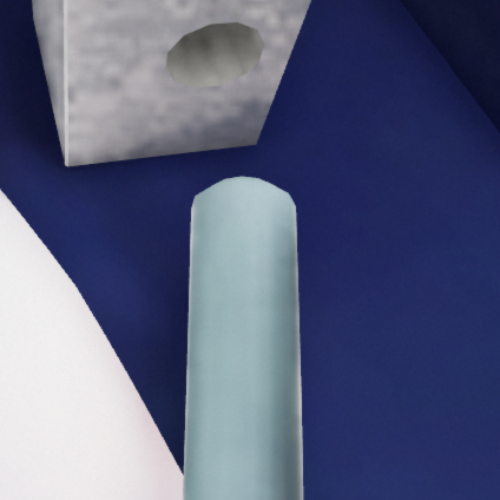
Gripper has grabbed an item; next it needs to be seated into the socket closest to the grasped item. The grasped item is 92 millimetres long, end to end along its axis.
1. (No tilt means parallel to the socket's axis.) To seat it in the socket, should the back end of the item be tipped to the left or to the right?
right
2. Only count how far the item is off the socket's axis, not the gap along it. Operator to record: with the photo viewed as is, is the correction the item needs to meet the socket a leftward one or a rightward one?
Rightward
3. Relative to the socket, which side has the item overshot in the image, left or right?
Left
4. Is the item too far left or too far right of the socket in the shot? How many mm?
Left, 1.9 mm
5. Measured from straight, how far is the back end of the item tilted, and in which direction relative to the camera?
5.6°, toward the camera
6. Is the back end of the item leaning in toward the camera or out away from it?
toward
